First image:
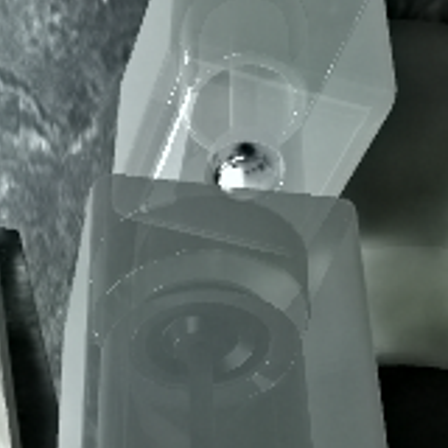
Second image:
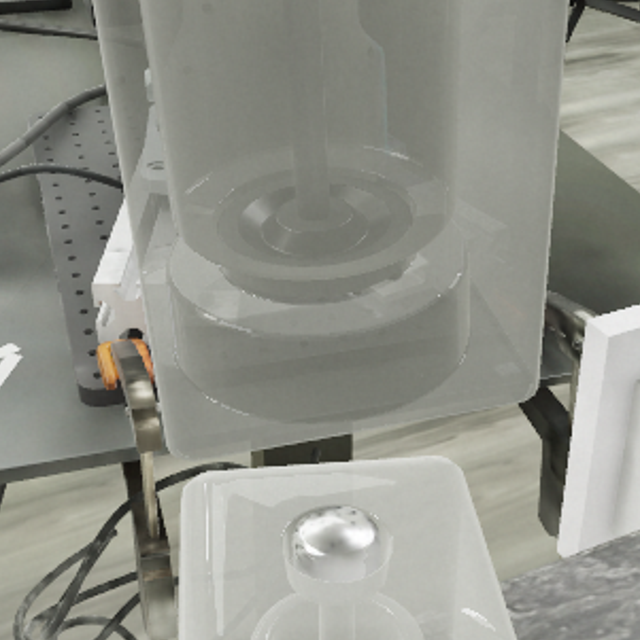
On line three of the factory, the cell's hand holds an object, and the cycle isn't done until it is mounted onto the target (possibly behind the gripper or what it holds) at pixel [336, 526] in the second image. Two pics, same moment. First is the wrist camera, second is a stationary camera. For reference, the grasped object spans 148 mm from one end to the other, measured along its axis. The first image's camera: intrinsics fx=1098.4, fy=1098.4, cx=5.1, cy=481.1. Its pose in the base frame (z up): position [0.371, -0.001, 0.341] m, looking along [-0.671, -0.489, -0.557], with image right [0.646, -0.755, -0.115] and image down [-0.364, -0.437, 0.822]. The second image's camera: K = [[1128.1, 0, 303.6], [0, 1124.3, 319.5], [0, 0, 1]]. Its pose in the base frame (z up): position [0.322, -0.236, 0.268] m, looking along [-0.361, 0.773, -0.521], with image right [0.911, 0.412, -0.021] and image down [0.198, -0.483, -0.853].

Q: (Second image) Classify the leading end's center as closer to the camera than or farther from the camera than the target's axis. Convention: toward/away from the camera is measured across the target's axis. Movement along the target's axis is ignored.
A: farther

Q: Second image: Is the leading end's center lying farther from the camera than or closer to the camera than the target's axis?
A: farther

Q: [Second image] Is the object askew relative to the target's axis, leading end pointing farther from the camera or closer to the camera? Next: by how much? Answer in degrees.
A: 3.4 degrees farther

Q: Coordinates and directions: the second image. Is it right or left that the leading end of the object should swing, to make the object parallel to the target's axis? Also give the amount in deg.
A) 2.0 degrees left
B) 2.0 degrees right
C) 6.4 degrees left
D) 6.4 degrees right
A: A
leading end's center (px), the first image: (197, 273)
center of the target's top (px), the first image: (244, 182)
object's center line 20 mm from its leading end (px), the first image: (200, 356)
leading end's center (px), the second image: (320, 328)
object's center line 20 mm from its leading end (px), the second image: (313, 201)
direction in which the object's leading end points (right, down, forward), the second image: [0.06, 0.82, 0.57]
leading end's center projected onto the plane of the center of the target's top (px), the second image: (323, 486)
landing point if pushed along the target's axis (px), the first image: (200, 176)

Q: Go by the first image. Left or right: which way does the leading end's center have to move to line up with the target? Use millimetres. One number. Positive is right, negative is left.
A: 9.0

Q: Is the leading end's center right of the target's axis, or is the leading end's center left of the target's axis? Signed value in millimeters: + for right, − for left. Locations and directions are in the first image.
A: -9.0
